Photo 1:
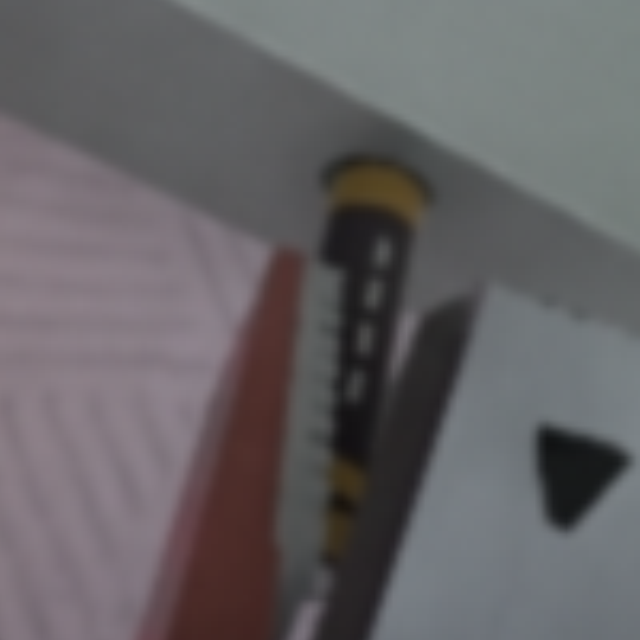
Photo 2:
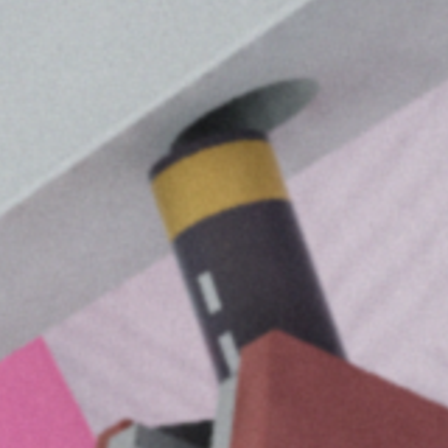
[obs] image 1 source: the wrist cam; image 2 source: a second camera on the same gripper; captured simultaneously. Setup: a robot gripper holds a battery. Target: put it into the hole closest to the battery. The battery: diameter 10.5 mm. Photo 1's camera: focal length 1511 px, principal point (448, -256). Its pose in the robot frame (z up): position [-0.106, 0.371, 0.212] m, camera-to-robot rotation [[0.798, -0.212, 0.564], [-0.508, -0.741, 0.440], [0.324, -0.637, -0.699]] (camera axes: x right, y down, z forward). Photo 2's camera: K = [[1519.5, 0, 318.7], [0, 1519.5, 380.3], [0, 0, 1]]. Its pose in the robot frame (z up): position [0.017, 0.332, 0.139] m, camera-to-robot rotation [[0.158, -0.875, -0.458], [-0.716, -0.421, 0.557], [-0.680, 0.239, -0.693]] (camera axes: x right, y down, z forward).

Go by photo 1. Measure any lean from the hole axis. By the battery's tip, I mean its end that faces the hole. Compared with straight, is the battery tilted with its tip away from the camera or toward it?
It's tilted with its tip away from the camera.

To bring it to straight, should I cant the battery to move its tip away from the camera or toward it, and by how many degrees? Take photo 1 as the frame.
Tip toward the camera, 7°

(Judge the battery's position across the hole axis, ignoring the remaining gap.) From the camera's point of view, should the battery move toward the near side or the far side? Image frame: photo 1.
Toward the far side.

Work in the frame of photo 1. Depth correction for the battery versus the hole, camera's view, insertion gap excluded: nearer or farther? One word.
farther
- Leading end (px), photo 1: (380, 184)
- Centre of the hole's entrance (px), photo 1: (376, 187)
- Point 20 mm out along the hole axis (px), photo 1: (340, 352)
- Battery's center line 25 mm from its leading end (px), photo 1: (336, 389)
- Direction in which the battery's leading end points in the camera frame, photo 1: [0.15, -0.61, 0.78]
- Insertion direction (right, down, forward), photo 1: [0.16, -0.69, 0.70]
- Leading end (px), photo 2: (207, 155)
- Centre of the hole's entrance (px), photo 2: (244, 120)
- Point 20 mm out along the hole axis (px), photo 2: (346, 337)
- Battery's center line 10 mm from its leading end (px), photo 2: (247, 269)
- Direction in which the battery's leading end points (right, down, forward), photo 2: [-0.33, -0.93, 0.16]
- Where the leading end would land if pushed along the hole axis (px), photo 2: (196, 130)
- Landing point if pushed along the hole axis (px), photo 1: (384, 167)

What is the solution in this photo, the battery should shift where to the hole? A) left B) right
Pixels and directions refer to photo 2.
B

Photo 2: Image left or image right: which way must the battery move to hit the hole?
Image right
